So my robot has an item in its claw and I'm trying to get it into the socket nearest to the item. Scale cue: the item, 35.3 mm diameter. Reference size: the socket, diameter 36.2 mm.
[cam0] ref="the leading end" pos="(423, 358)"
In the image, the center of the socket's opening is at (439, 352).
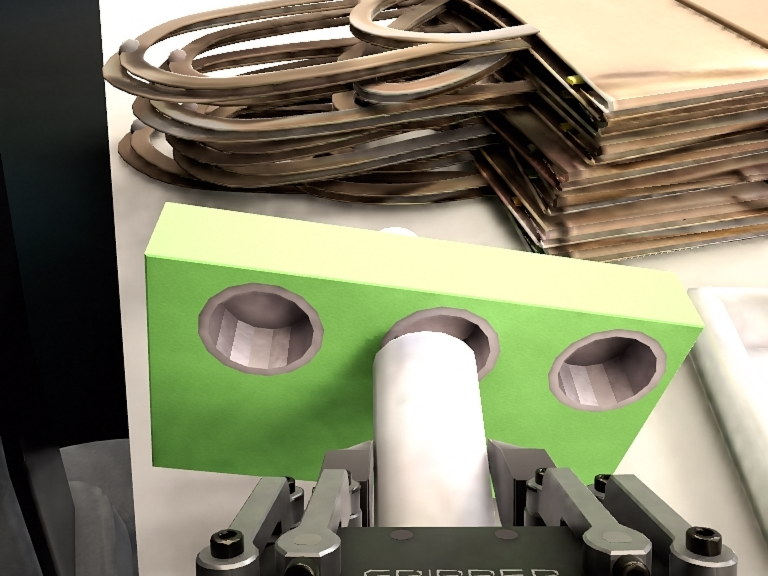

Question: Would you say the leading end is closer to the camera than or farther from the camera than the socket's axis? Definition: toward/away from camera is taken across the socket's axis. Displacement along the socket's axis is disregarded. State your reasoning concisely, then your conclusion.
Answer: Leading end at (423, 358), socket at (439, 352)
Gap along the axis ≈ 7.4 mm
Pushed straight in, it lands at (422, 344)
Its miss has a component of 10.3 px closer to the camera
Scale that way ≈ 2.01 px/mm
Offset = 10.3 / 2.01 = 5.1 mm
Answer: closer
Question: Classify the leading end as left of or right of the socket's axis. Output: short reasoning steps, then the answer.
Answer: Leading end at (423, 358), socket at (439, 352)
Gap along the axis ≈ 7.4 mm
Pushed straight in, it lands at (422, 344)
Its miss has a component of 16.1 px left
Scale that way ≈ 2.78 px/mm
Offset = 16.1 / 2.78 = 5.8 mm
Answer: left
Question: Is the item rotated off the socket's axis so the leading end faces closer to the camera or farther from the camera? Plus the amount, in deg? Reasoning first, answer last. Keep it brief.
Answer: Leading end at (423, 358)
50 mm back along its center line: (432, 494)
If it were straight, that would be at (434, 478)
The difference has a component of 18.1 px farther from the camera
At about 2.01 px/mm, that's 18.1 / 2.01 = 9.0 mm
Its rear end leans asin(9.0 / 50) = 10° that way, so its leading end points closer to the camera
Answer: 10 deg closer
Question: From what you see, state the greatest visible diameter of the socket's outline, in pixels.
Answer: 102
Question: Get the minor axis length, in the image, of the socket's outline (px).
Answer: 72
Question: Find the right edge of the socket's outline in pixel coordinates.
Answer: (490, 347)
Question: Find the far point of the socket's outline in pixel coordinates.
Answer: (442, 387)
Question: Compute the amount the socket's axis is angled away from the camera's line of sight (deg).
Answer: 44
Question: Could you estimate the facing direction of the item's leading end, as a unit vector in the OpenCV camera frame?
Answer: [-0.02, -0.76, 0.65]
